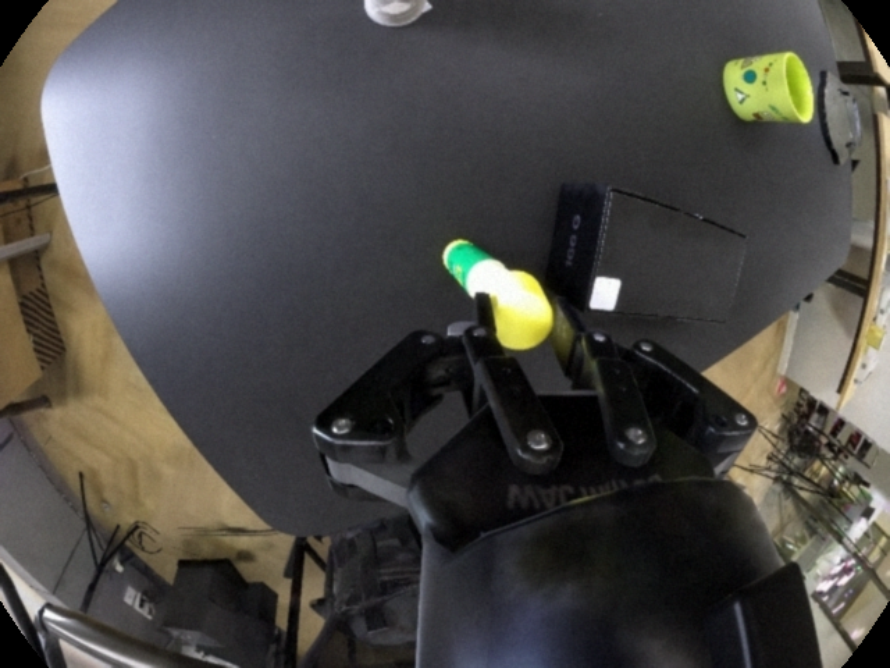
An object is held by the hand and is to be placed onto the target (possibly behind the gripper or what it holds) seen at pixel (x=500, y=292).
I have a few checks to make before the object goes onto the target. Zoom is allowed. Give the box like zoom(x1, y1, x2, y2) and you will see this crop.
zoom(430, 200, 570, 340)
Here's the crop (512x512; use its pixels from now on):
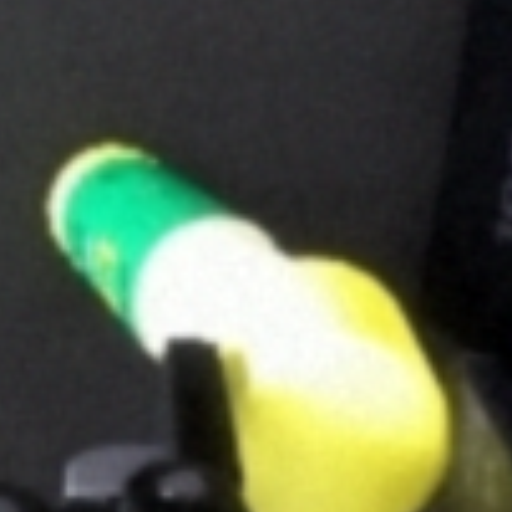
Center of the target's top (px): [258, 340]
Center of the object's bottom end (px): [306, 358]
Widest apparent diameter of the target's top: 154 px
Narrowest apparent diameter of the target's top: 139 px
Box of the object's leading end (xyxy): [202, 258, 408, 452]
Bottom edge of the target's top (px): [254, 414]
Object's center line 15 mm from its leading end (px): [321, 403]
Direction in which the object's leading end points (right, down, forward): [0.03, -0.49, 0.87]
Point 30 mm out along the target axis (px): [326, 402]
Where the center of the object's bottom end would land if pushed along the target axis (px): [264, 321]

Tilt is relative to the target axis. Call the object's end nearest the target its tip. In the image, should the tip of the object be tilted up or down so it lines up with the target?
down

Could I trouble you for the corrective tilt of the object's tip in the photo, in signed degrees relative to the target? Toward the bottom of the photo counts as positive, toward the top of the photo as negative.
+6°

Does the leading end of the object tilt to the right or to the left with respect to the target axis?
Right

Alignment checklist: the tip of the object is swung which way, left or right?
right

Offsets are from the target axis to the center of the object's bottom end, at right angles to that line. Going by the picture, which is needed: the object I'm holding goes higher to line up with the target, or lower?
lower

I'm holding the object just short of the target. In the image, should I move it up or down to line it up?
down
